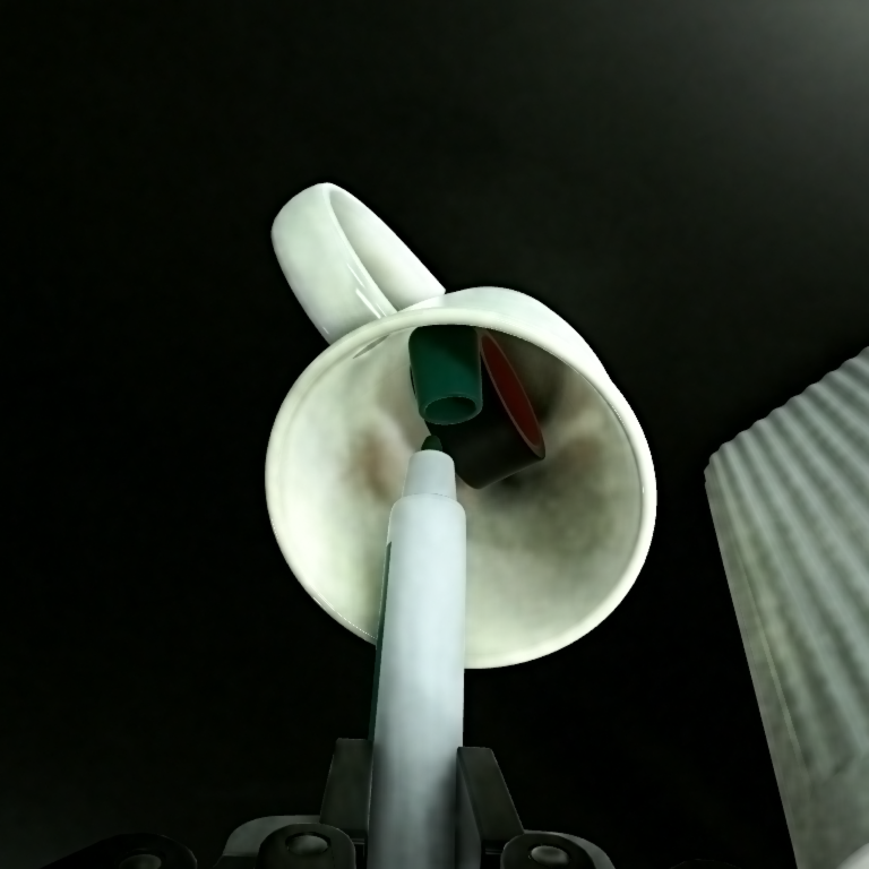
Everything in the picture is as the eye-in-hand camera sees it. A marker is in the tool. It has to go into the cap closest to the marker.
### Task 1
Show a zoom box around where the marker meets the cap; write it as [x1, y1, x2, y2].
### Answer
[270, 300, 570, 600]
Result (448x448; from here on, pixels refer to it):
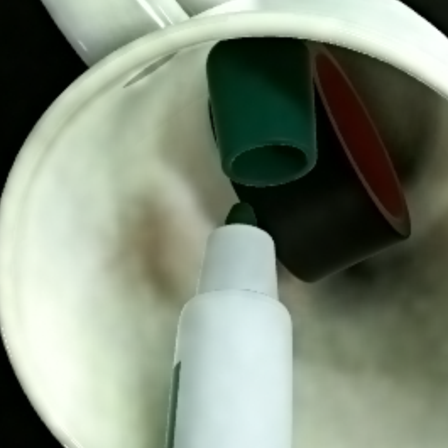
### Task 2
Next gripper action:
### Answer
Tilt the marker's tail end 5 degrees right and 9 degrees away from the camera, pivoting on its leading end. Shift the marker 5.1 mm right and 3.9 mm away from the camera. Then guide it straight in.
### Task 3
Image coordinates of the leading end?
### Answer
(242, 207)
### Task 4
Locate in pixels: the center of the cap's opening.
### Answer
(269, 164)
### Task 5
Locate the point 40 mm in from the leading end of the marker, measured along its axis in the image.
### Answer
(229, 432)
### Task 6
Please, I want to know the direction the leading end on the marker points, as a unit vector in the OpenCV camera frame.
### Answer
[0.04, -0.80, 0.59]
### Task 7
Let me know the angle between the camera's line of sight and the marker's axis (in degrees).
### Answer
54 degrees
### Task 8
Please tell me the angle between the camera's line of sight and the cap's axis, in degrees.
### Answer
60 degrees
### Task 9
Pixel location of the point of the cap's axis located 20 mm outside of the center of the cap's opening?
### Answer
(277, 270)
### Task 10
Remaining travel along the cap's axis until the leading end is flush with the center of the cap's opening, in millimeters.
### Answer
9.8 mm
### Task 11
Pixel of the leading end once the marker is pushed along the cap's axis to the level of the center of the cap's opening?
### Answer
(238, 155)
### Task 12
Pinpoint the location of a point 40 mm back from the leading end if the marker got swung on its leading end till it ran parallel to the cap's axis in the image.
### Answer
(257, 446)
